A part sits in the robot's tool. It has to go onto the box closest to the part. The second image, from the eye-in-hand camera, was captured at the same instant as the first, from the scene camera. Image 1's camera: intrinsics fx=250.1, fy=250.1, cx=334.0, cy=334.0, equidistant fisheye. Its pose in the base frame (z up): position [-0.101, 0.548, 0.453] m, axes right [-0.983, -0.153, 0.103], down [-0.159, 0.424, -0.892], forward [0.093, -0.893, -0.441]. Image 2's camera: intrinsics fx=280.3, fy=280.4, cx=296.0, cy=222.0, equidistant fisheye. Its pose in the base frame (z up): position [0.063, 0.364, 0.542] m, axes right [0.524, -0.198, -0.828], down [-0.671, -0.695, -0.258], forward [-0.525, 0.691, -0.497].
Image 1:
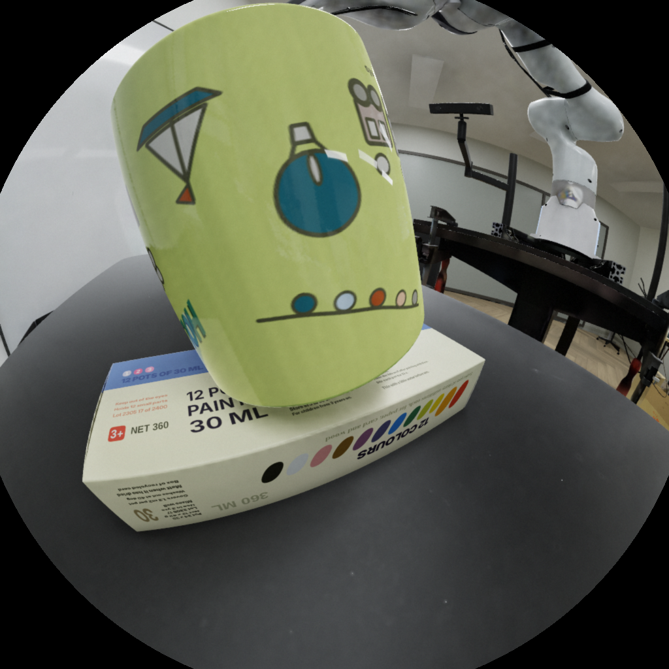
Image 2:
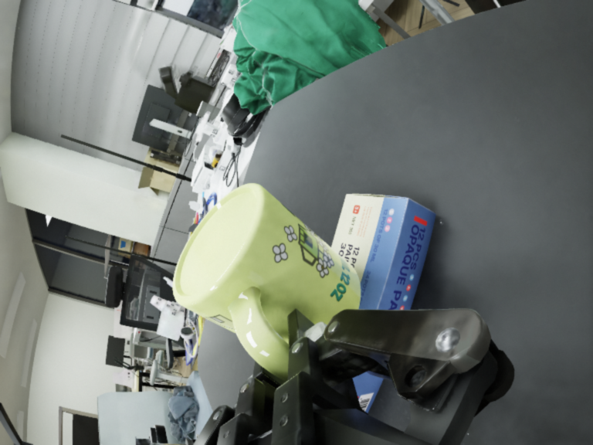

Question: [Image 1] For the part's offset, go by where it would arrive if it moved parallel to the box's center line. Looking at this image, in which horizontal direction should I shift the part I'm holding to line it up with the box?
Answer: To the right.
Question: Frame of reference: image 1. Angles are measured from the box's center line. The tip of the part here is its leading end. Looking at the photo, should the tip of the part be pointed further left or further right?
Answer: It should be pointed further left.
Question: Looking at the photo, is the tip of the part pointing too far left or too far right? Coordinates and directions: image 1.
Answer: It's pointing too far right.
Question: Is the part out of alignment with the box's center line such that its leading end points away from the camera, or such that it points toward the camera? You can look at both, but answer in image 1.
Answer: Away
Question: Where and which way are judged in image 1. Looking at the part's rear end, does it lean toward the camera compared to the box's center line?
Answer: Yes
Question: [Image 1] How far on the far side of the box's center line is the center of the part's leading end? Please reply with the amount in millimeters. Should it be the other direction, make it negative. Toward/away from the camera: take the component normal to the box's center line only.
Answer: -6.9
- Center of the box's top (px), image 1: (314, 366)
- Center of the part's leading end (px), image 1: (312, 323)
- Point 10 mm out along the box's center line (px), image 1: (315, 348)
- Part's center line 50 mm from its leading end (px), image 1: (270, 197)
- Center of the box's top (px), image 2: (338, 316)
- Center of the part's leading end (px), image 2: (312, 305)
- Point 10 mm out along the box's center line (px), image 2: (328, 315)
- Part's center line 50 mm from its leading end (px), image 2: (266, 276)
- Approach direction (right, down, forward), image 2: [0.83, 0.26, 0.50]
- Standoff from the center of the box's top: 24.8 mm
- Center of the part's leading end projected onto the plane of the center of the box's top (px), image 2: (336, 308)
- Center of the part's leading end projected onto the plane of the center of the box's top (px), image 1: (308, 375)
